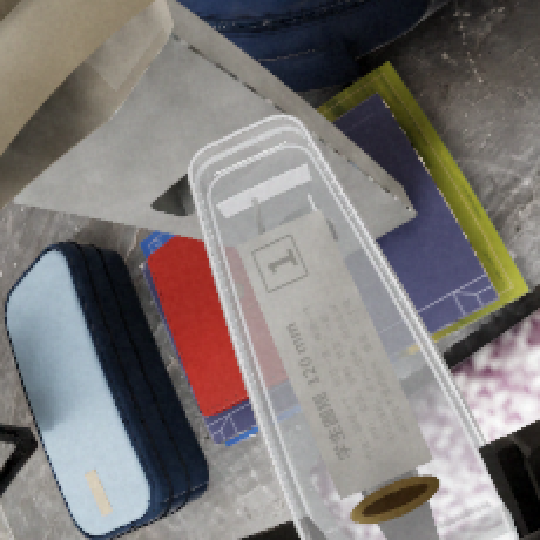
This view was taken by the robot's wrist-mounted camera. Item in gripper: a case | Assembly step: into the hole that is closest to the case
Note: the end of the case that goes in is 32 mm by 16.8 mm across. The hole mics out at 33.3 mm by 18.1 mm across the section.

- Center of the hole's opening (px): (208, 180)
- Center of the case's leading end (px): (243, 143)
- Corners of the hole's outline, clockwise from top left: (145, 207), (235, 135), (271, 155), (186, 218)
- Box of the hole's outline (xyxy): [145, 135, 271, 218]
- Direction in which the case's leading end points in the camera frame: [-0.40, -0.90, 0.18]
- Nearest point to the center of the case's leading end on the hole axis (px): (209, 184)
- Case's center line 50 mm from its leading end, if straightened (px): (322, 318)
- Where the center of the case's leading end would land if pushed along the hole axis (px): (242, 139)

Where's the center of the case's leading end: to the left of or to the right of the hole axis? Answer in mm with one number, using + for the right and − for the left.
+12.4

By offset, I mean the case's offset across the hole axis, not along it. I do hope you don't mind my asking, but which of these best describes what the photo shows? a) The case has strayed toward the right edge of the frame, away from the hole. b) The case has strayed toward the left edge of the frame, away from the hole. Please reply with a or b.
a

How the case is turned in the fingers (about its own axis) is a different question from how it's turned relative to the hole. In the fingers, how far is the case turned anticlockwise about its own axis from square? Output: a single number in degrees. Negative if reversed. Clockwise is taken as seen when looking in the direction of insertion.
-10

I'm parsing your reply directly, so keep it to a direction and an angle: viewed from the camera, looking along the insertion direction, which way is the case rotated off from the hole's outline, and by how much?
clockwise 21°

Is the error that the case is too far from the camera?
No

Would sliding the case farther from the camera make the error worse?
No

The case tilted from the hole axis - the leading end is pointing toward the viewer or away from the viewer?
Away

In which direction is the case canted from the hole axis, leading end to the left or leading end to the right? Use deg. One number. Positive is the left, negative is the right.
-1
